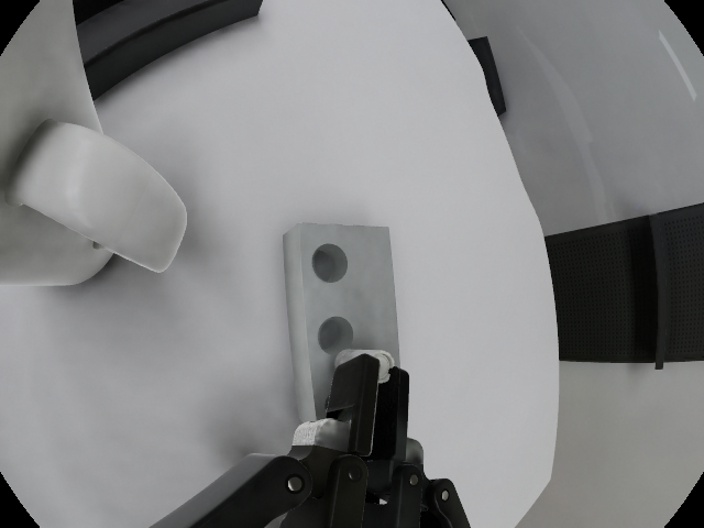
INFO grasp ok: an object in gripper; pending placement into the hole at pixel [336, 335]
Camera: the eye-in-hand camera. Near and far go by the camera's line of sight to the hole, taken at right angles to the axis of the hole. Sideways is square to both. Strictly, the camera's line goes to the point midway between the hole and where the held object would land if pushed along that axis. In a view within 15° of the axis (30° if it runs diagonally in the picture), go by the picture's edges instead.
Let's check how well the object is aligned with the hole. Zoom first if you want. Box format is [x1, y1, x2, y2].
[320, 290, 450, 420]
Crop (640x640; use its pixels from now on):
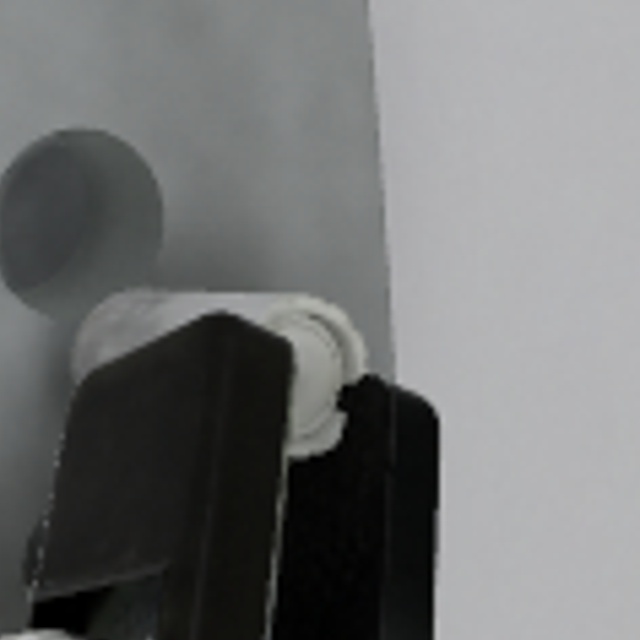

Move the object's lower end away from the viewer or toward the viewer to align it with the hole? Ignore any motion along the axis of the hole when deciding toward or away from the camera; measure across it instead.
toward

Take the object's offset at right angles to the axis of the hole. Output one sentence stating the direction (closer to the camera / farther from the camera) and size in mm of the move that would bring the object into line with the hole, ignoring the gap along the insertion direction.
Move it 9.9 mm closer to the camera.

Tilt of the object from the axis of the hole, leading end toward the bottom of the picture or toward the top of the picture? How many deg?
down, 8°

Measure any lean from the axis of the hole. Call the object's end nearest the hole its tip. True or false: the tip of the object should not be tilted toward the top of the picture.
False

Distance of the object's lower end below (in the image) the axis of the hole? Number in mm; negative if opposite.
+11.0

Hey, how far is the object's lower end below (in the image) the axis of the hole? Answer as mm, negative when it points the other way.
+11.0

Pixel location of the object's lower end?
(136, 362)

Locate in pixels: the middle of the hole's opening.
(78, 224)

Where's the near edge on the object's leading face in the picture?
(72, 343)

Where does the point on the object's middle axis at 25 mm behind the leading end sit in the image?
(284, 376)

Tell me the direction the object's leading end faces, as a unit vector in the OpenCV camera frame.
[-0.49, 0.25, 0.83]

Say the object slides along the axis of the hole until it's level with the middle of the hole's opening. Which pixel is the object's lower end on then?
(130, 359)

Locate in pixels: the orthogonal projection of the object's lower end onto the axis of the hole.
(84, 225)
